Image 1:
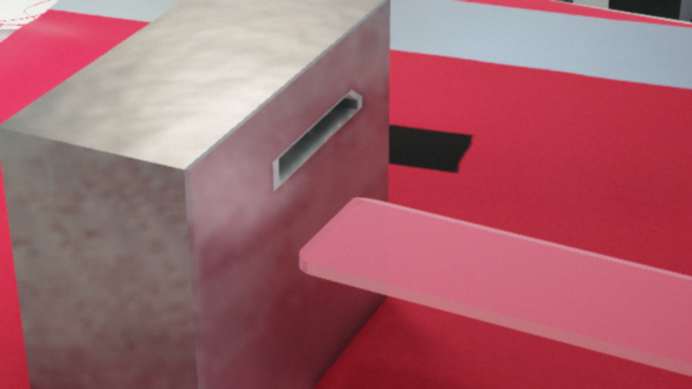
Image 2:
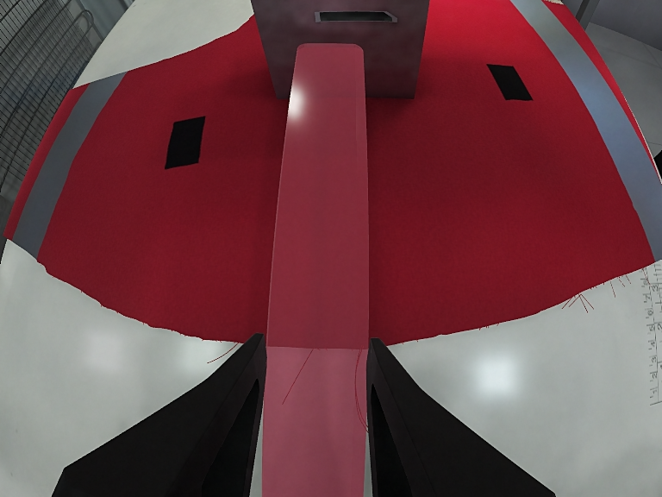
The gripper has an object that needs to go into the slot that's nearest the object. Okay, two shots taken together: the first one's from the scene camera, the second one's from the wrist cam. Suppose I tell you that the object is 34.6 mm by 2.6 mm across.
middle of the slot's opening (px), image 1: (320, 132)
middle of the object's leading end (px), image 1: (327, 227)
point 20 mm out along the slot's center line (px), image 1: (407, 151)
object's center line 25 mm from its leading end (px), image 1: (440, 256)
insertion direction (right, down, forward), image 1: [-0.91, -0.20, 0.37]
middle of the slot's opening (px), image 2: (356, 16)
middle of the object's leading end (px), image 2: (330, 45)
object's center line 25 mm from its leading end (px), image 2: (329, 75)
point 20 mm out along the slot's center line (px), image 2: (356, 36)
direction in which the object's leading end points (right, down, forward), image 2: [0.03, -0.95, 0.32]
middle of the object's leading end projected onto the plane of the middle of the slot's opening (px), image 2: (331, 36)
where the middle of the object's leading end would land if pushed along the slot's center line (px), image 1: (291, 219)

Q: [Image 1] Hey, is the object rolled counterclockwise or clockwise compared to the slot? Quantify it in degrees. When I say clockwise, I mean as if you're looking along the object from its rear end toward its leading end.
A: clockwise, 3.4 degrees

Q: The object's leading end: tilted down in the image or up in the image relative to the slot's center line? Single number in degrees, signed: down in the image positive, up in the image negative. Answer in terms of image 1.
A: -1.0

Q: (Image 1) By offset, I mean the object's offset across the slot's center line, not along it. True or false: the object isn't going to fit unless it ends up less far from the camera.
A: False

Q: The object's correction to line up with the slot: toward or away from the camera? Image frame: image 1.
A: Away

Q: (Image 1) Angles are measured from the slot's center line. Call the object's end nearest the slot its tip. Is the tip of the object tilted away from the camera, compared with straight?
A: No

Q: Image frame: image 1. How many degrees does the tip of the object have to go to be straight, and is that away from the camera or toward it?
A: 1.7°, away from the camera

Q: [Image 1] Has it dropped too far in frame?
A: Yes

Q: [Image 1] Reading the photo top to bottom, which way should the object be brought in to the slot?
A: Toward the top
